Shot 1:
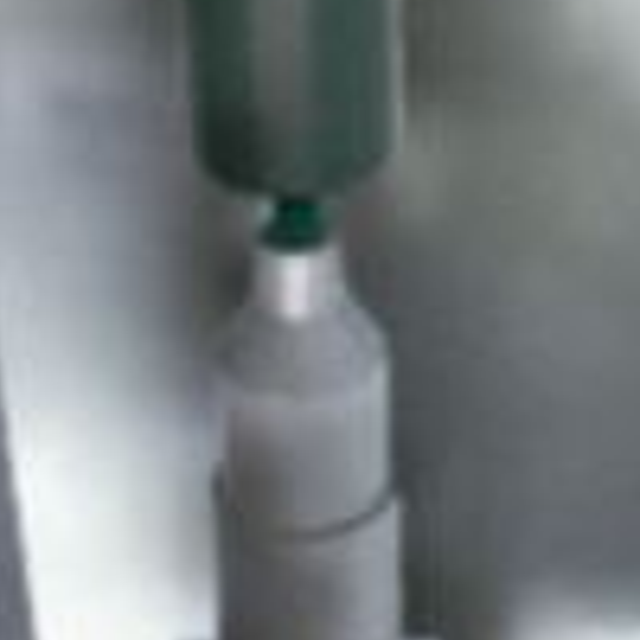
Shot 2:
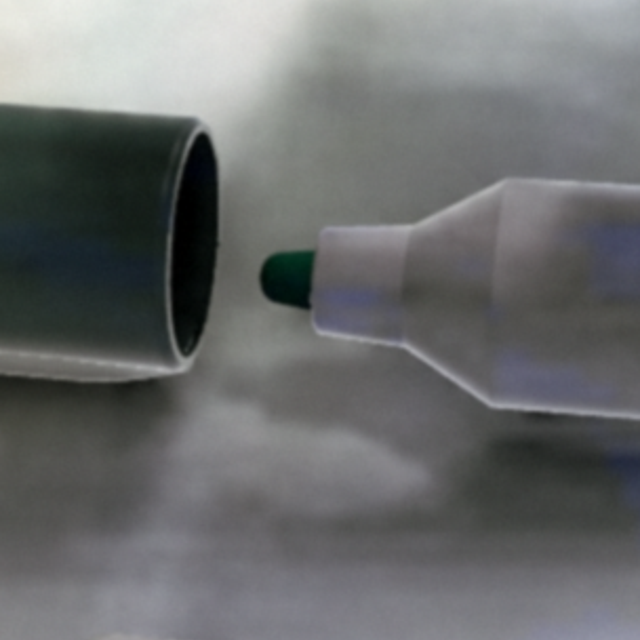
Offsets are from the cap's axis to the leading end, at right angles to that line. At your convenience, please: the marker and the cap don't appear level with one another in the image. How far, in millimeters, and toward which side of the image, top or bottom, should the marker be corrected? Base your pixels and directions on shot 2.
Toward the top, 1.7 mm
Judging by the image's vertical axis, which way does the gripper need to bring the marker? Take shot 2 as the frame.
Up
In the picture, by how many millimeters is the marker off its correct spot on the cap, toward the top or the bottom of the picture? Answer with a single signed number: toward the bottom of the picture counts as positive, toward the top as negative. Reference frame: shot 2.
+1.7 mm
